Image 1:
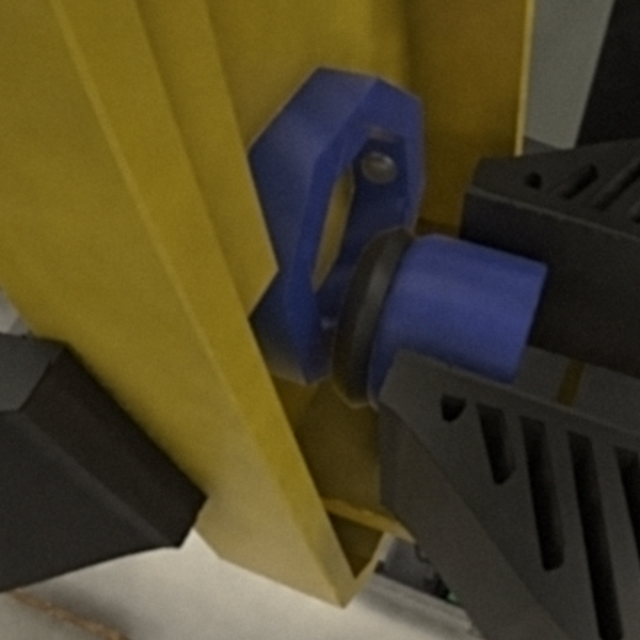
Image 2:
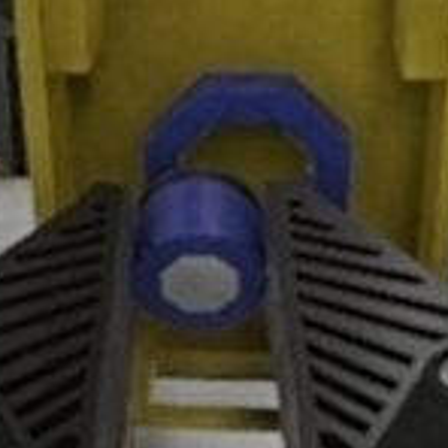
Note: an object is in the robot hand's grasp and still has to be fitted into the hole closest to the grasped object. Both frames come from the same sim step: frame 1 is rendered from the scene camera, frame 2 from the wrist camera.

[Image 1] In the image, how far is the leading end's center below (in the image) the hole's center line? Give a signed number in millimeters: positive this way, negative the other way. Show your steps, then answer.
Leading end at [359, 311], hole at [365, 235]
Gap along the axis ≈ 2.5 mm
Pushed straight in, it lands at [340, 306]
Its miss has a component of 74.8 px toward the bottom of the picture
Scale that way ≈ 8.39 px/mm
Offset = 74.8 / 8.39 = 8.9 mm
=> 8.9

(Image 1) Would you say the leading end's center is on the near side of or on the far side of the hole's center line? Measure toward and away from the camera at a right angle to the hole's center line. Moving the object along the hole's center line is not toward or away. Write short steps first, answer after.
Image 1: leading end at [359, 311], hole at [365, 235]
Image 2: leading end at [198, 209], hole at [245, 184]
Let g be the gap along the axis, d the offset away from image 1's camera, and s the offset downward in image 1
s ≈ 8.9 mm
In image 1 it looks 1.6 mm out along the axis: 0.94 g + 0.35 d - 0.02 s = 1.6
In image 2 it looks -8.0 mm across the axis (right is positive): 0.63 d - 0.78 s = -8.0
Solving: g = 2.5 mm, d = -1.7 mm
=> near side

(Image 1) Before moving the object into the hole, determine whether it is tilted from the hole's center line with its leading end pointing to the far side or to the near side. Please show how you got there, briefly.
Leading end at [359, 311]
10 mm back along its center line: [441, 334]
If it were straight, that would be at [439, 334]
The difference has a component of 2.3 px to the far side
At about 1.99 px/mm, that's 2.3 / 1.99 = 1.2 mm
Its tail end leans asin(1.2 / 10) = 7° that way, so its leading end points to the near side
=> near side

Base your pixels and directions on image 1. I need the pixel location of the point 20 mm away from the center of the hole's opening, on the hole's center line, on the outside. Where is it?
[526, 279]

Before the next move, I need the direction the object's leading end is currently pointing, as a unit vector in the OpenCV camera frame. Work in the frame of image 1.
[-0.96, -0.29, 0.04]

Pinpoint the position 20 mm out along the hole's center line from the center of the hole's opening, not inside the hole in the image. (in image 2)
[242, 249]

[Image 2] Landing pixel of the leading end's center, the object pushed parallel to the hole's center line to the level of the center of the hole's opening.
[199, 202]

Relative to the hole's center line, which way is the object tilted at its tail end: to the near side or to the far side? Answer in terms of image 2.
far side

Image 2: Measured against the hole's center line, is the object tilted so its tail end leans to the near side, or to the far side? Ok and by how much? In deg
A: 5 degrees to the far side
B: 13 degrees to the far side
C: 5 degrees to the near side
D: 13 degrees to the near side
A
